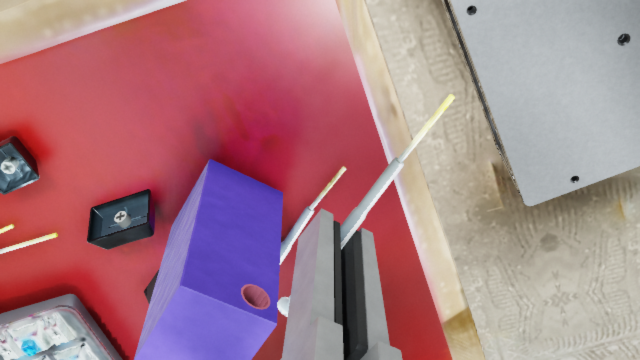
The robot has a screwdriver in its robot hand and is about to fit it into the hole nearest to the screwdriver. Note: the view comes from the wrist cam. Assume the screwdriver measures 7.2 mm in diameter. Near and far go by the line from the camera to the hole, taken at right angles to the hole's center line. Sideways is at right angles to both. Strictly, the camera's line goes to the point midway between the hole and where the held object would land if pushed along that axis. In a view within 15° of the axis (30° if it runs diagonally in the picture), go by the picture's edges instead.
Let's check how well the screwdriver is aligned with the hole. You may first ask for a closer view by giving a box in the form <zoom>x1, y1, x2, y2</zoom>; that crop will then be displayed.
<zoom>230, 260, 330, 360</zoom>
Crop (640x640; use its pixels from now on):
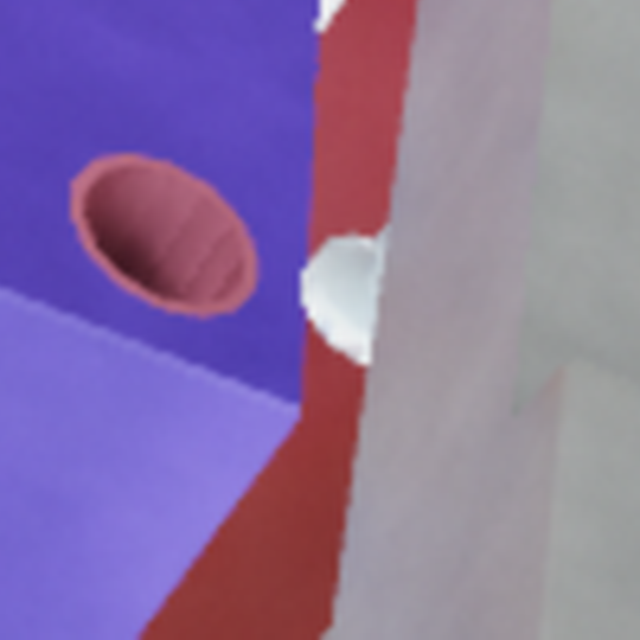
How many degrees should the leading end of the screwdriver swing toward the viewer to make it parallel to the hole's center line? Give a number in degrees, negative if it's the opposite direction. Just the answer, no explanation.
-1
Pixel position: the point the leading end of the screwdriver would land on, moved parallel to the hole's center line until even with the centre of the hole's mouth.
(301, 396)
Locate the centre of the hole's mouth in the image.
(164, 234)
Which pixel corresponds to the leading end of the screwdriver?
(359, 317)
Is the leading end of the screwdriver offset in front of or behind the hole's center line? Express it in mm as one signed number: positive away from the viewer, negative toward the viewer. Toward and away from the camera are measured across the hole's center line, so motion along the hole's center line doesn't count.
-4.0
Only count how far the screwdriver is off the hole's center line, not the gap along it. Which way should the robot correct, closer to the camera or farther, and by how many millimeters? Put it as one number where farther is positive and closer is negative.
+4.0 mm
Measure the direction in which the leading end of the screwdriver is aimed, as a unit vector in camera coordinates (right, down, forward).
[-0.52, 0.73, 0.44]
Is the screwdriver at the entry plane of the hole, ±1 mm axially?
no
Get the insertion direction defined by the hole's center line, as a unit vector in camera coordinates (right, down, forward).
[-0.50, 0.74, 0.45]
